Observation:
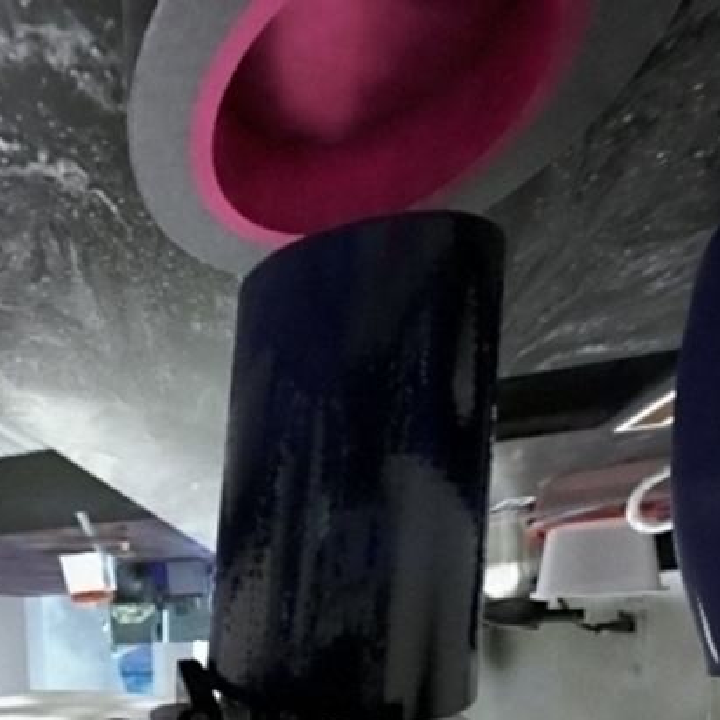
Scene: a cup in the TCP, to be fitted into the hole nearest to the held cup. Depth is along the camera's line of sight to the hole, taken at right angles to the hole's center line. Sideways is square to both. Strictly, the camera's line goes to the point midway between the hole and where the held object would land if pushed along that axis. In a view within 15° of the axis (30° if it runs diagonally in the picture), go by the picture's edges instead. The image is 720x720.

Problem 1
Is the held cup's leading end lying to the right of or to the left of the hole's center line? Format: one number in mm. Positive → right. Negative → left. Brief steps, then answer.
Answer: Leading end at (361, 270), hole at (365, 121)
Gap along the axis ≈ 20.9 mm
Pushed straight in, it lands at (361, 181)
Its miss has a component of 4.6 px left
Scale that way ≈ 5.05 px/mm
Offset = 4.6 / 5.05 = 0.9 mm
Final answer: -0.9

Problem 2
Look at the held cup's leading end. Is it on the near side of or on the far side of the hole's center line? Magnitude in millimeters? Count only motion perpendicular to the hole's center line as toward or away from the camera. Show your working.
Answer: Leading end at (361, 270), hole at (365, 121)
Gap along the axis ≈ 20.9 mm
Pushed straight in, it lands at (361, 181)
Its miss has a component of 57.8 px to the far side
Scale that way ≈ 3.48 px/mm
Offset = 57.8 / 3.48 = 16.6 mm
Final answer: 16.6 mm to the far side

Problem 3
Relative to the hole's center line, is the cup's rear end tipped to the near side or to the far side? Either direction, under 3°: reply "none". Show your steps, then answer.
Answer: If it were straight, the cup would be seen about 60° from end-on
It's seen about 72° from end-on
Its rear end leans 72 - 60 = 12° to the far side, so its leading end points to the near side
Final answer: far side

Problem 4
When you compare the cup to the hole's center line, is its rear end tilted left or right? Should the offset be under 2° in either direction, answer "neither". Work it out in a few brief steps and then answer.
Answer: Leading end at (361, 270)
50 mm back along its center line: (344, 482)
If it were straight, that would be at (362, 475)
The difference has a component of 18.0 px left
At about 4.12 px/mm, that's 18.0 / 4.12 = 4.4 mm
Its rear end leans asin(4.4 / 50) = 5° that way, so its leading end points right
Final answer: left

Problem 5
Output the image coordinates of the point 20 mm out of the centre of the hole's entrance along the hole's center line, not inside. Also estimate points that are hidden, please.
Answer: (365, 219)

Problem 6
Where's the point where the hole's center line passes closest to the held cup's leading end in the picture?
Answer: (365, 223)
